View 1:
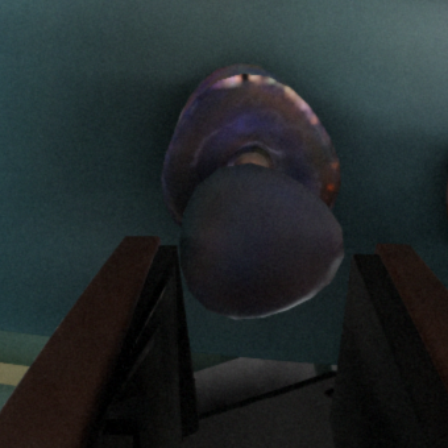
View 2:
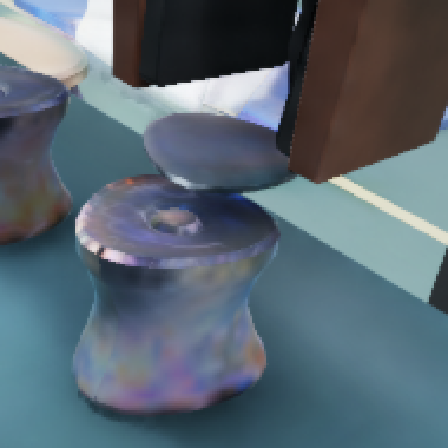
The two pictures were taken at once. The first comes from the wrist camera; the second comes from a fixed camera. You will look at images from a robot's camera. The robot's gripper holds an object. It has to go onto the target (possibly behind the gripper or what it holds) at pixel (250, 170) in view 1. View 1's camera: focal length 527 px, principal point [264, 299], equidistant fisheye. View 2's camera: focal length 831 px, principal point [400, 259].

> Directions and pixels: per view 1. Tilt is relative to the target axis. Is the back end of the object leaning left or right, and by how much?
Left, 2.7°
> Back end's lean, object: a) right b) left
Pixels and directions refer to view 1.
b
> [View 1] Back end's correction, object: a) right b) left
a
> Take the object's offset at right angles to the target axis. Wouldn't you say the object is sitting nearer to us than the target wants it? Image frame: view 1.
No
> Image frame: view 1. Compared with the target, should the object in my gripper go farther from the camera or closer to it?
It should go closer to the camera.
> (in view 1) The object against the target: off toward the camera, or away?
away
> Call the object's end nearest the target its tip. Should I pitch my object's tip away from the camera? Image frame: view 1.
No.
